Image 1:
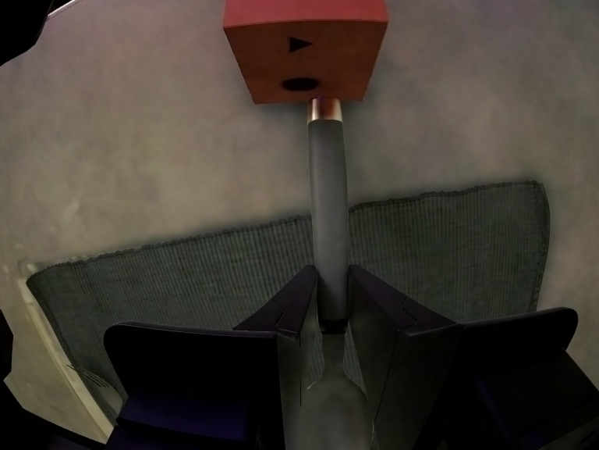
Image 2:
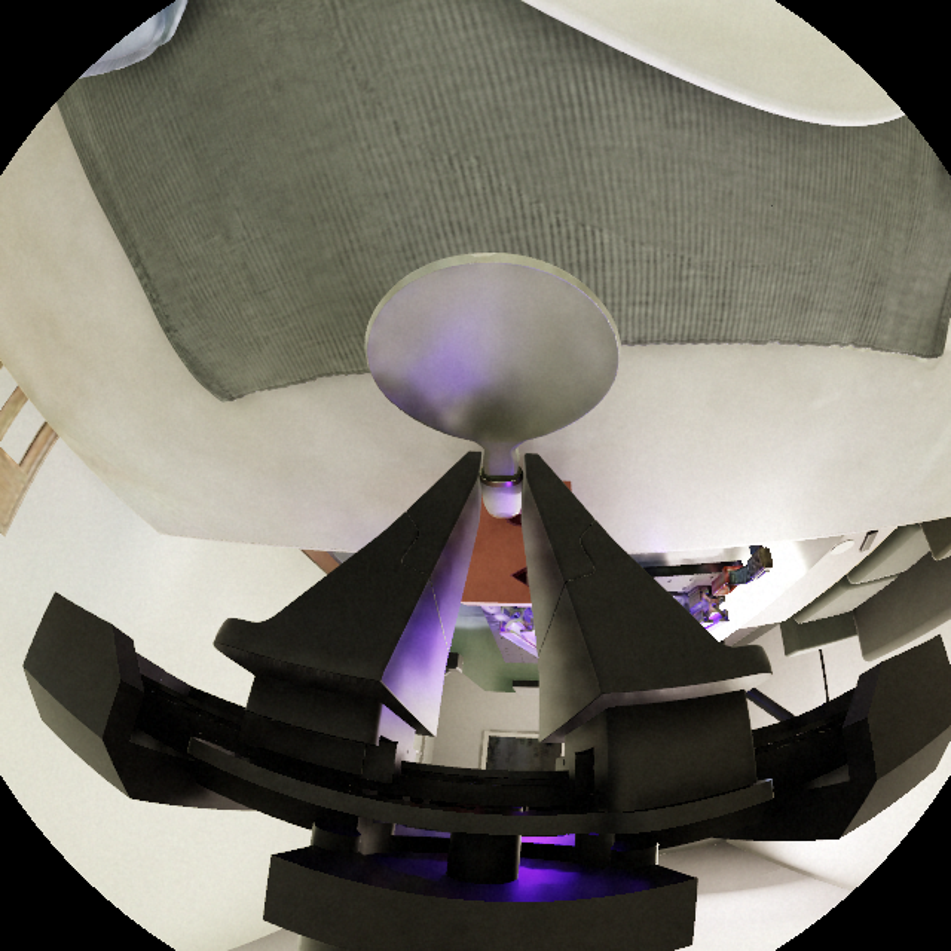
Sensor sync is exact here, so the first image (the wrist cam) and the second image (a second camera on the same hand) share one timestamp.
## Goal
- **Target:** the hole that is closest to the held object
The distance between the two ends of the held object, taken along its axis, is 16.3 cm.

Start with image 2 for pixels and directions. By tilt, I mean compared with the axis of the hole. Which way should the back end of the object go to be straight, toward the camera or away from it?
Away from the camera, by 8°.
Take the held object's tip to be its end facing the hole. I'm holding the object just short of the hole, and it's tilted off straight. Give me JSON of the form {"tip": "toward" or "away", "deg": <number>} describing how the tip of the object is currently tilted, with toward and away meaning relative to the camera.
{"tip": "away", "deg": 8}
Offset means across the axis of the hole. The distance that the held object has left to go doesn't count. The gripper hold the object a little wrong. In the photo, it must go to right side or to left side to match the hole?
Right side
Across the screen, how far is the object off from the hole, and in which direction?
10 mm to the left
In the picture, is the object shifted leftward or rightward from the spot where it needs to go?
It's shifted leftward.
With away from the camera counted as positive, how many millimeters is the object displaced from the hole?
-1 mm
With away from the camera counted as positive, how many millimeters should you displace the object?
1 mm
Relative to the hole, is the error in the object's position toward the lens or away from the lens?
Toward the lens
